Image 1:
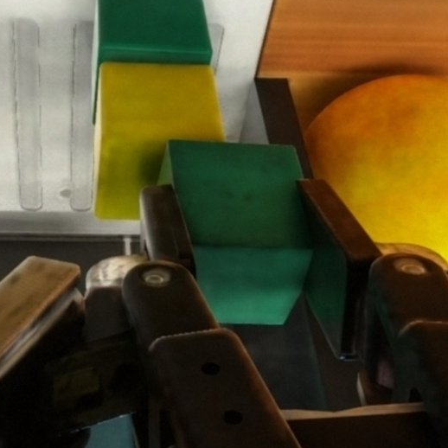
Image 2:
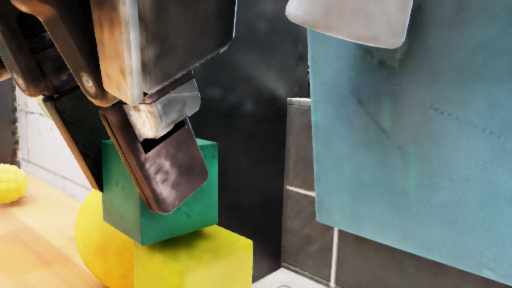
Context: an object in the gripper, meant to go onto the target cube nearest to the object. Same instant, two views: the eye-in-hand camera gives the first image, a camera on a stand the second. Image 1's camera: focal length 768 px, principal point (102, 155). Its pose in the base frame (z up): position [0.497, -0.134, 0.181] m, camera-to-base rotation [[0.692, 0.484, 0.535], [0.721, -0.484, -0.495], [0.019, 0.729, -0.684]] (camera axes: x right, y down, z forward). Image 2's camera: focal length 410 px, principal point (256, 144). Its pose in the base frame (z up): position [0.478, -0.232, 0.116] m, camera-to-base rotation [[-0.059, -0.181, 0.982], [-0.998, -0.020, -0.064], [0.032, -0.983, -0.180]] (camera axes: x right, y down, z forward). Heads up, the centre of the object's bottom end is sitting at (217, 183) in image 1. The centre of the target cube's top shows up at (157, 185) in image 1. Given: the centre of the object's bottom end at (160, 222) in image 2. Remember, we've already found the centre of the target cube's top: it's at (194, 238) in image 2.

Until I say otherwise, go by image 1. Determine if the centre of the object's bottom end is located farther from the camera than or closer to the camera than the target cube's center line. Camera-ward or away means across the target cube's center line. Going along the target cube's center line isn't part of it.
closer
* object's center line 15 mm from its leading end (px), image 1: (227, 234)
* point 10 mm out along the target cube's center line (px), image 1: (159, 218)
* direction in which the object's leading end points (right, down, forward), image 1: [-0.04, -0.73, 0.68]
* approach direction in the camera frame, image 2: [-0.03, 0.98, 0.18]
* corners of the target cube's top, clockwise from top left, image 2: (132, 237), (201, 216), (255, 239), (184, 267)
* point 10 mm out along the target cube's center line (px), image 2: (194, 210)
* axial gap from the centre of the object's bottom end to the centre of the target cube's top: 2.6 mm
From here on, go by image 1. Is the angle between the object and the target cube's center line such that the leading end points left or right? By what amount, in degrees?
1.1° left
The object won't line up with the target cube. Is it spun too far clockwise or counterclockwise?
It's spun 3.3° too far clockwise.
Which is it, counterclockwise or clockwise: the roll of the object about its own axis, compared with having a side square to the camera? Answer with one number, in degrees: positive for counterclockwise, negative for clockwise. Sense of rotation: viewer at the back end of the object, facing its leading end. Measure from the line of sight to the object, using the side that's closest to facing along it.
-19.5
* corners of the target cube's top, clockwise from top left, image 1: (101, 142), (226, 145), (206, 224), (94, 222)
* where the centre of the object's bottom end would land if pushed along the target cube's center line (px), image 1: (216, 175)
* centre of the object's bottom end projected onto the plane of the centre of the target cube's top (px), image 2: (160, 230)
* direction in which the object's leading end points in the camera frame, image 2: [-0.02, 0.99, 0.17]
